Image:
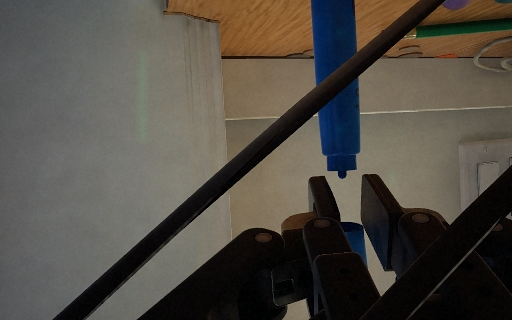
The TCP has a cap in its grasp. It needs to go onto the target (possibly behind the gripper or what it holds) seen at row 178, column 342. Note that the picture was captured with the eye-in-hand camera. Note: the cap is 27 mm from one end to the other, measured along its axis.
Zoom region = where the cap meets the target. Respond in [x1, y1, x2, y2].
[290, 150, 390, 250]
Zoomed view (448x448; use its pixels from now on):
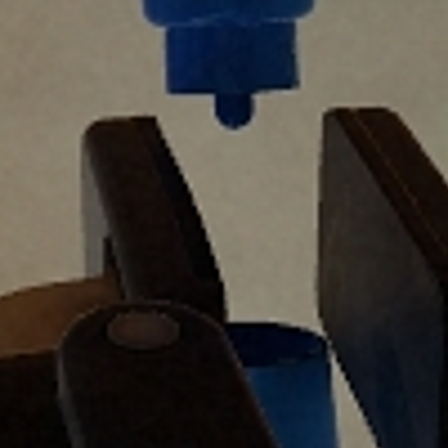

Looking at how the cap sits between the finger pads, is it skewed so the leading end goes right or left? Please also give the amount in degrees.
Hard to tell from this view: probably between 10° left and 18° right. I'd look again from closer, or from another side.

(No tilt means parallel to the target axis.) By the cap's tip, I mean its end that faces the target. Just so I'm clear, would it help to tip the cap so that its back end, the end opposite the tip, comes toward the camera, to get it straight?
Yes

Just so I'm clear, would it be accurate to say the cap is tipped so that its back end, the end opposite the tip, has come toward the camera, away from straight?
No

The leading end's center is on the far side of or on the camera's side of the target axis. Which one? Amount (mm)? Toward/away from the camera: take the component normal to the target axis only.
Can't tell exactly from this view: probably between 21.0 mm to the camera's side and 2.0 mm to the far side. I'd look again from closer, or from another side.
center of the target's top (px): (235, 126)
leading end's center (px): (246, 341)
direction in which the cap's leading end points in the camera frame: [-0.05, -0.99, -0.12]
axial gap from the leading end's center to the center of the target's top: 18.8 mm
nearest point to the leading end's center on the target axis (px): (246, 324)
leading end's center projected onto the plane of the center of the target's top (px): (234, 133)
